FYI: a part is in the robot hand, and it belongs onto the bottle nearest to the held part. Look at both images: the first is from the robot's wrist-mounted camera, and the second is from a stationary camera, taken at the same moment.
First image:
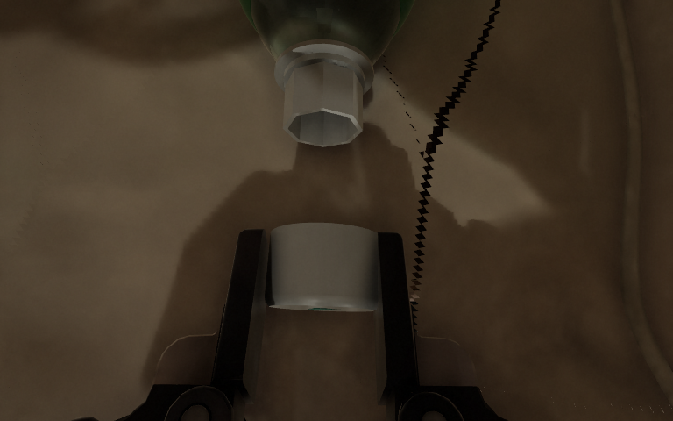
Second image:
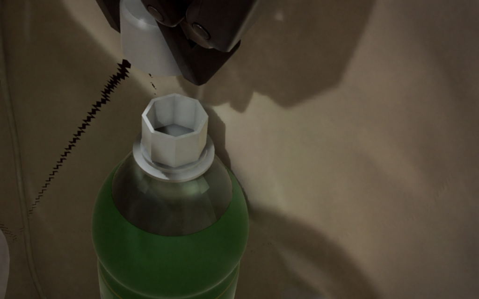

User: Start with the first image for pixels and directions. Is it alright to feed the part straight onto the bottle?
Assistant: No. Move the part 1.8 mm left and 3.9 mm farther from the camera. Then push it straight on.

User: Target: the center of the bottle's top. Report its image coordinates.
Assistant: x=322, y=129

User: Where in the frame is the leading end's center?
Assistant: x=325, y=237

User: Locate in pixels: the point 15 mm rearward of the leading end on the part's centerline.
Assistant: x=323, y=293

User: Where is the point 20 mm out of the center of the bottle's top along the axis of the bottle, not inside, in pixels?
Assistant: x=320, y=190

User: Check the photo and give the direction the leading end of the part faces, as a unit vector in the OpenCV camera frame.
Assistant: [0.04, -0.95, 0.30]

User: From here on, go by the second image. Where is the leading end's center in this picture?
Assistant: x=166, y=45

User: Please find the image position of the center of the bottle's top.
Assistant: x=175, y=115

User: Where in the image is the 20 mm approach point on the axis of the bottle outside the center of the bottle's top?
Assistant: x=177, y=75

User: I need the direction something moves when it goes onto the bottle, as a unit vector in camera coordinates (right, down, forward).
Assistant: [-0.10, 0.67, 0.74]

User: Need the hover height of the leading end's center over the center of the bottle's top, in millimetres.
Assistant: 34.7 mm

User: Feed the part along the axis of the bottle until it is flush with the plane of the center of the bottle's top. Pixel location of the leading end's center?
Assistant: x=164, y=118

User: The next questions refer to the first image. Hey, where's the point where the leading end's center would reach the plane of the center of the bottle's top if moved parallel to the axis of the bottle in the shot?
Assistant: x=328, y=123

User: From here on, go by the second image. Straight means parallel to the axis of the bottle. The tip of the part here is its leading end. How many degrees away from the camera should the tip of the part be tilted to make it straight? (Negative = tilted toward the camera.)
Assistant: -2°

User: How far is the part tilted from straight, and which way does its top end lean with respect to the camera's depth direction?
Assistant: 2 degrees, top end toward the camera
